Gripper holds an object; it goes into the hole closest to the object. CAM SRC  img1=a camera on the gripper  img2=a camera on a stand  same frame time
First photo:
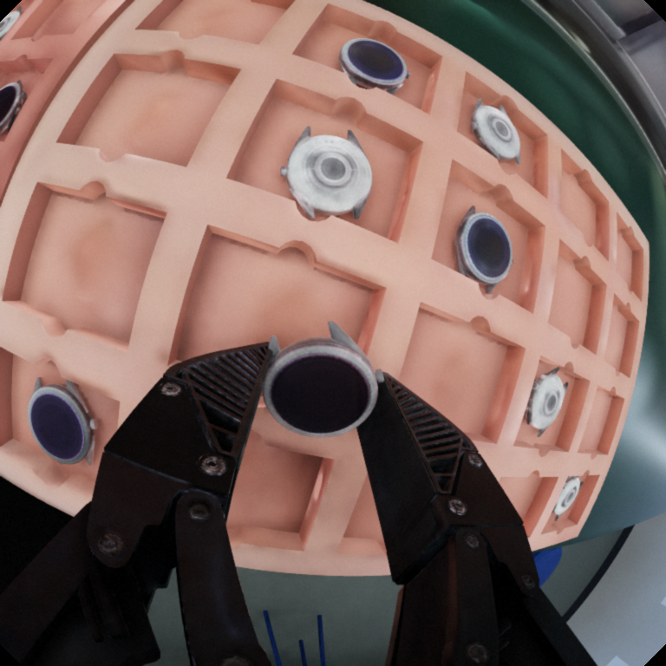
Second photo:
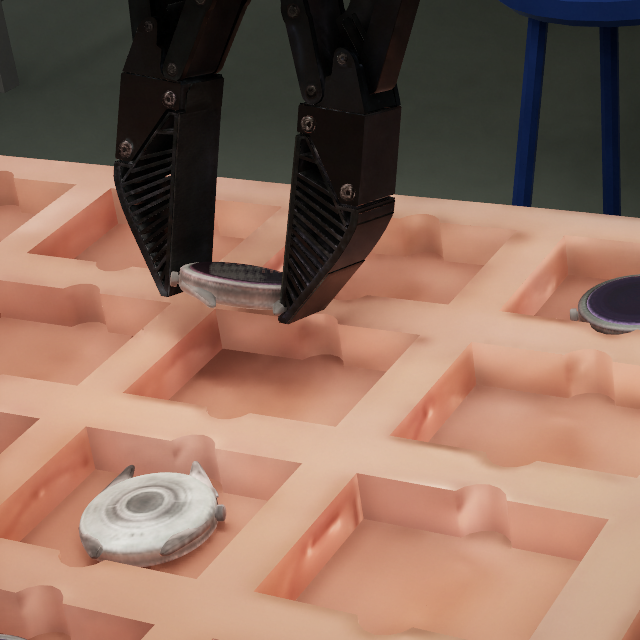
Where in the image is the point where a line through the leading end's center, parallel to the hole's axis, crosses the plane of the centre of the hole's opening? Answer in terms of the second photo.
[245, 335]
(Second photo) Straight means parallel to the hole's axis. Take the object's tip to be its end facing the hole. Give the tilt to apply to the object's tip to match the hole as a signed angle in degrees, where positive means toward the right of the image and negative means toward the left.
+17°
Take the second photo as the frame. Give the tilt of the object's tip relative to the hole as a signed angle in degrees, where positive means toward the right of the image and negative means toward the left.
-17°
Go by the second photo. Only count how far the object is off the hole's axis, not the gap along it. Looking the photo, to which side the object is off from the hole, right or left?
Left
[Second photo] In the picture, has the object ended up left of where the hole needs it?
Yes
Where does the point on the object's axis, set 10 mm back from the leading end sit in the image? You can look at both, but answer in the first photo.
[320, 397]
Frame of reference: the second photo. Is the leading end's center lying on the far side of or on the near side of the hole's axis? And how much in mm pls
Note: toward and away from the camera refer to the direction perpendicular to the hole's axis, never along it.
far side, 24.5 mm
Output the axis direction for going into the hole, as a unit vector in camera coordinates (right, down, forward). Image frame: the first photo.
[-0.25, -0.09, 0.96]
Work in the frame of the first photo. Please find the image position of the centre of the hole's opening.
[278, 325]
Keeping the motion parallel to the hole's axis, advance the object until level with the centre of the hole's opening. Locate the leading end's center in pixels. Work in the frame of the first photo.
[313, 374]
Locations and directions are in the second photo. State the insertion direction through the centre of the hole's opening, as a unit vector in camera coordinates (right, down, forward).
[0.14, 0.88, 0.45]
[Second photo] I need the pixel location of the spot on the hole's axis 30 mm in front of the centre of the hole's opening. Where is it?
[258, 283]
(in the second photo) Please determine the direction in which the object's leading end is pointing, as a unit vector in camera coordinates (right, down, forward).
[-0.14, 0.97, 0.18]
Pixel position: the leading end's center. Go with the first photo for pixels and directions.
[320, 382]
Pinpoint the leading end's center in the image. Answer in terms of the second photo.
[239, 302]
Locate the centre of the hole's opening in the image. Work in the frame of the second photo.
[272, 365]
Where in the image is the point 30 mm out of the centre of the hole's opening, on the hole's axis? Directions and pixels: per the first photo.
[286, 331]
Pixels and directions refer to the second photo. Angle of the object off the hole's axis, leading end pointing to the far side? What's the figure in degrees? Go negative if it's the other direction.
-15
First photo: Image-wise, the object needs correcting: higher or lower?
Higher
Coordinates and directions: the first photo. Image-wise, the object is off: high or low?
Low
